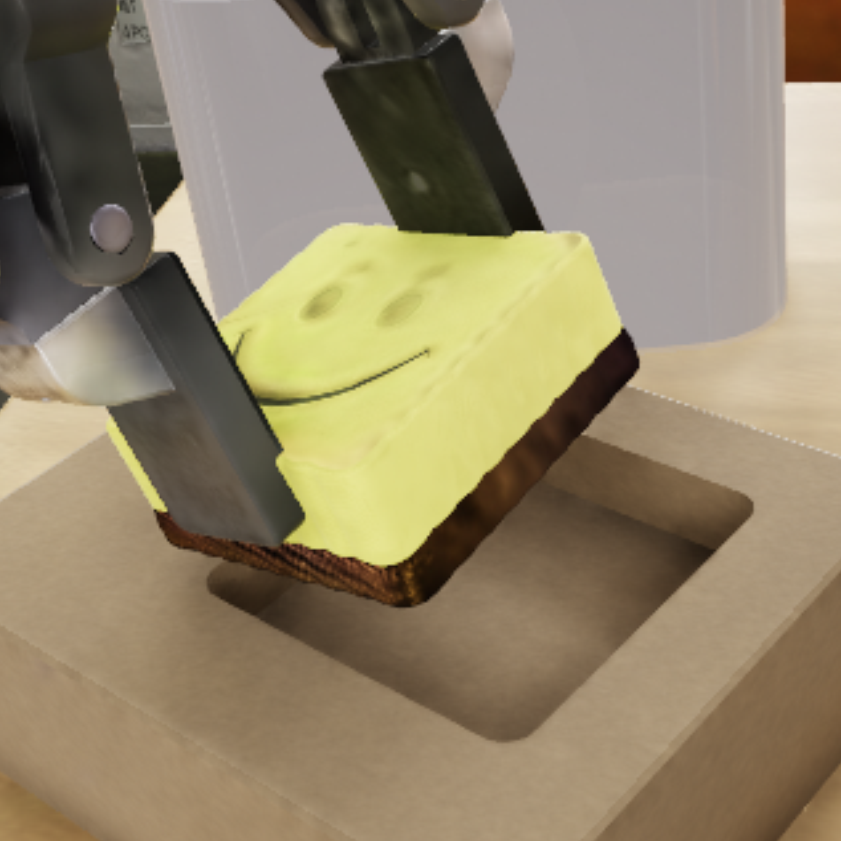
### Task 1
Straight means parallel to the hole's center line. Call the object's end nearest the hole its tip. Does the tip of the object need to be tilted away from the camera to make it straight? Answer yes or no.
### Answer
yes
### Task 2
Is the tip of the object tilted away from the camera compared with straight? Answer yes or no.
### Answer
no
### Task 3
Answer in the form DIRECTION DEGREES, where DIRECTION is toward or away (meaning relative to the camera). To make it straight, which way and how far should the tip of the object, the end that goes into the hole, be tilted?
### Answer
away 3
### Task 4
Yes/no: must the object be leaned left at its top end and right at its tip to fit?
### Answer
no
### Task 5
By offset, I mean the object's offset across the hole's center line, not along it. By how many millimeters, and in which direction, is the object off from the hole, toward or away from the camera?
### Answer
6 mm away from the camera
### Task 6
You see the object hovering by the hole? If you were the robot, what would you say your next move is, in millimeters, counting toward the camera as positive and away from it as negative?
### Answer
+6 mm
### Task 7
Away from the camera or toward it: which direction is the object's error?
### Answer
Away from the camera.
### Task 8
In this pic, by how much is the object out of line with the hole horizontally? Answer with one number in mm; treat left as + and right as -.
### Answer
+9 mm
